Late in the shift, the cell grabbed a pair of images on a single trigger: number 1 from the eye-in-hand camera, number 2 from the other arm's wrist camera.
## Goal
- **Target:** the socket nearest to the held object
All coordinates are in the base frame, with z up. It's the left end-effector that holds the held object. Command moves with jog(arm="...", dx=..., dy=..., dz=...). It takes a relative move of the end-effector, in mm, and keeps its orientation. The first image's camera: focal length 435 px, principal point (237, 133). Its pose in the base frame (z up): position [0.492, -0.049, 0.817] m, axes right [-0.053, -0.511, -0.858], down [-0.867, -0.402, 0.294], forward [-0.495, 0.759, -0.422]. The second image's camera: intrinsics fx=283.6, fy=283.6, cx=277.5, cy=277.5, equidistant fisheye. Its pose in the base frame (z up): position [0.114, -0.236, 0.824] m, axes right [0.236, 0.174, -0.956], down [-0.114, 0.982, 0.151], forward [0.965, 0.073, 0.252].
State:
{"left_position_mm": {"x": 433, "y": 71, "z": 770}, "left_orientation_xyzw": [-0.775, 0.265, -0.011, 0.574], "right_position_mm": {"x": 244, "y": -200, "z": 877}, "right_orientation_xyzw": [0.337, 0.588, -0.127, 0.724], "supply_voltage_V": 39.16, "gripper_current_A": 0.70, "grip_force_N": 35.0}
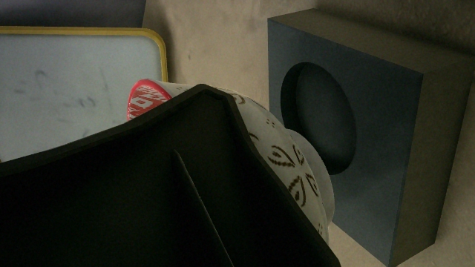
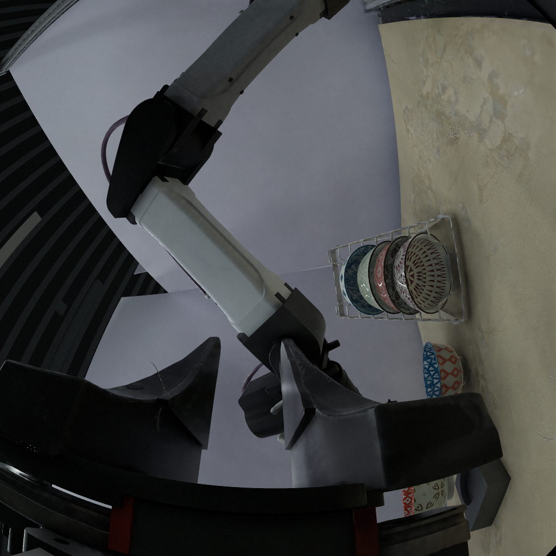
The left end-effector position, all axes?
{"x": 433, "y": 71, "z": 770}

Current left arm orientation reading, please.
[-0.775, 0.265, -0.011, 0.574]

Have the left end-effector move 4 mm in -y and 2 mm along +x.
jog(arm="left", dx=2, dy=-4, dz=0)
